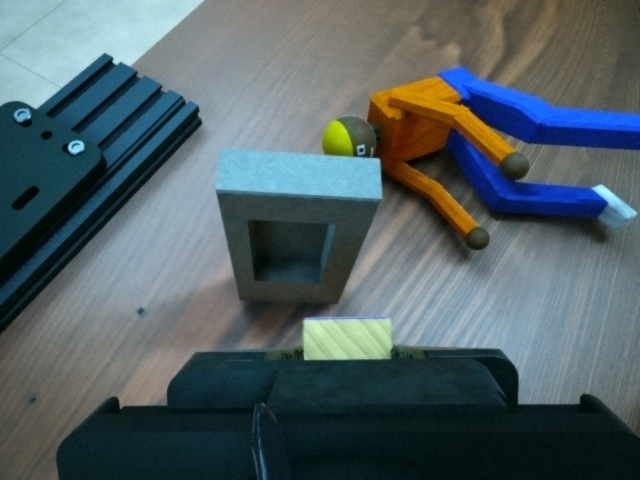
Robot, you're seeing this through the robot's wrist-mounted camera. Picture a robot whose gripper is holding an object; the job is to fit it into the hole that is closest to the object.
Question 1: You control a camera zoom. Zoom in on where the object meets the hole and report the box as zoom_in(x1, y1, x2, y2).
zoom_in(200, 120, 550, 470)
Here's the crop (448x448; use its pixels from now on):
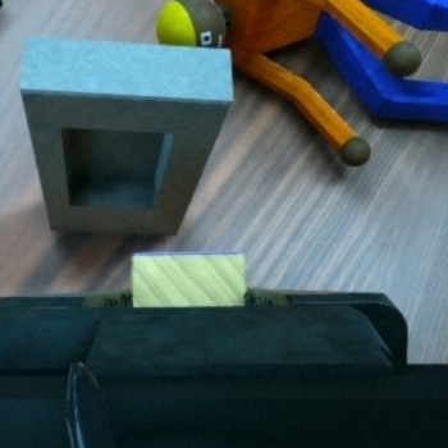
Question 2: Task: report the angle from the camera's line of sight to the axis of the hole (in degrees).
67°
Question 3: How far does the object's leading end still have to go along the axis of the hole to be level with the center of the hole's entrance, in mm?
33 mm
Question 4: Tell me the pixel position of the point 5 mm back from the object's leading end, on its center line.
(190, 292)
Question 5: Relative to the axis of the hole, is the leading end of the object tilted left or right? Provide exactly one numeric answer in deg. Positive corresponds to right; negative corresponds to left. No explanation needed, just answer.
0
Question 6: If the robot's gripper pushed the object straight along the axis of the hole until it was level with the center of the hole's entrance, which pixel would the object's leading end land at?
(188, 184)
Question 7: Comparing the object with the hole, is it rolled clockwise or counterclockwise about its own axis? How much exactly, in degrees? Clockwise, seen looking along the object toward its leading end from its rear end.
counterclockwise, 10°
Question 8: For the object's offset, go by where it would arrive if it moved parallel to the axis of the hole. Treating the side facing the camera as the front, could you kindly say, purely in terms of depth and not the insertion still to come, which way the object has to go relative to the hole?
Toward the front
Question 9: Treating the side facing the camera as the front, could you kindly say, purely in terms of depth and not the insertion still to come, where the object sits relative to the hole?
Behind it
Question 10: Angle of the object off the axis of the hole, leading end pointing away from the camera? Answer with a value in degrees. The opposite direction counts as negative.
-1
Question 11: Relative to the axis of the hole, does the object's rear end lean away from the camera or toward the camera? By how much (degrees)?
away, 1°
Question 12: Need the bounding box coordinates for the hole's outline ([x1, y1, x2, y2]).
[60, 127, 174, 209]
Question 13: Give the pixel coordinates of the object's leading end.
(190, 277)
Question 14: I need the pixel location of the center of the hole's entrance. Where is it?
(114, 174)
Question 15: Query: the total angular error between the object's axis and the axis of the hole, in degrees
1°
